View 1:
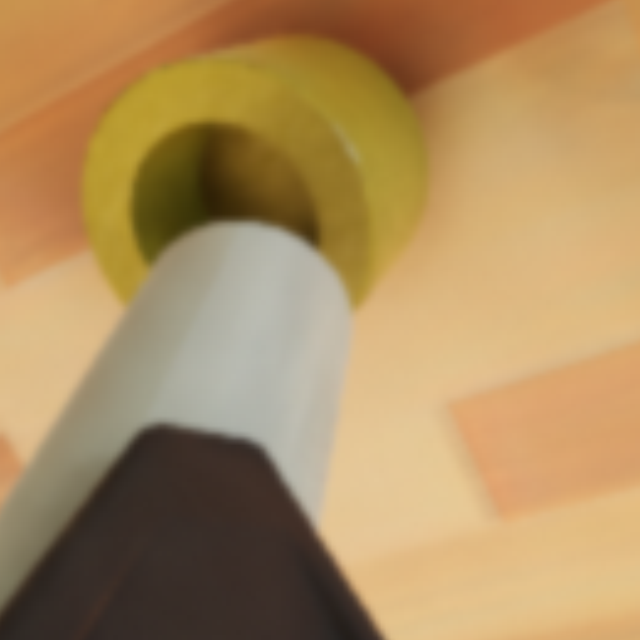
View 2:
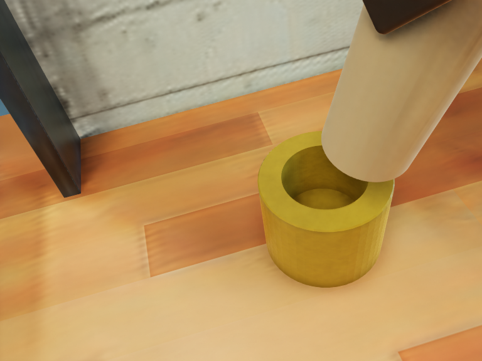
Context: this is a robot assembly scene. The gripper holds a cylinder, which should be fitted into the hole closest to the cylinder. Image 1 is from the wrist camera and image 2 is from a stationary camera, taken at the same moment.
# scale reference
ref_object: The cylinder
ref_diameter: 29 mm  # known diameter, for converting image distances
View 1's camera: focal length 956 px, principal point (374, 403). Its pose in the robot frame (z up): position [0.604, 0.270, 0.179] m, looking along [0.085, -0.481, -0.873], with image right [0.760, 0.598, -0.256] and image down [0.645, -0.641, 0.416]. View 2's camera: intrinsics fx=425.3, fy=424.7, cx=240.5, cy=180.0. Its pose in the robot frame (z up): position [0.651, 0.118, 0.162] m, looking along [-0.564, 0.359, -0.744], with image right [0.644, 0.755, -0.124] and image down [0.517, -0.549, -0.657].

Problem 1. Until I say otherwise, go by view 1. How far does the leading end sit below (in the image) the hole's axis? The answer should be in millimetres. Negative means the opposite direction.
6.5
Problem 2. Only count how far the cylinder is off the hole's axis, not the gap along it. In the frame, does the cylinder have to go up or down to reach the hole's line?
It has to go up in the frame.
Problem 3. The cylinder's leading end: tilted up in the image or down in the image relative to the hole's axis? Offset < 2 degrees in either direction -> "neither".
up
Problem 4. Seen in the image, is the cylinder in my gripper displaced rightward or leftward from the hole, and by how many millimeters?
Rightward, 13.2 mm
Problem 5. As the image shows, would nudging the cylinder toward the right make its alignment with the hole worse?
Yes
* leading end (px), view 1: (247, 320)
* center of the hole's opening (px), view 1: (222, 224)
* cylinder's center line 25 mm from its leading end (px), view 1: (210, 417)
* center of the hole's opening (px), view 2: (324, 175)
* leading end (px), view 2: (366, 144)
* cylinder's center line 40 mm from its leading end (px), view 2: (416, 41)
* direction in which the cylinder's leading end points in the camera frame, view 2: [-0.05, 0.55, 0.84]
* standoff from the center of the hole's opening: 23.4 mm
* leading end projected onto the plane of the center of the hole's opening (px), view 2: (360, 191)
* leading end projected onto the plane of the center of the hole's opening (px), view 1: (302, 270)
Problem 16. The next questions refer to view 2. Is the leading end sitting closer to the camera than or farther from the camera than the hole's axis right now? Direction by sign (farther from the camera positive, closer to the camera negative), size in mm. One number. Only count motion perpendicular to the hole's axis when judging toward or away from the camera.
-6.3
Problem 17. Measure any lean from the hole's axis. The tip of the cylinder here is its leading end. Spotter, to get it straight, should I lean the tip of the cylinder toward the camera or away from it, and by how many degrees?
Toward the camera, 6°
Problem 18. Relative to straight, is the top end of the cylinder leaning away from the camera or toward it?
It leans 6 degrees toward the camera.
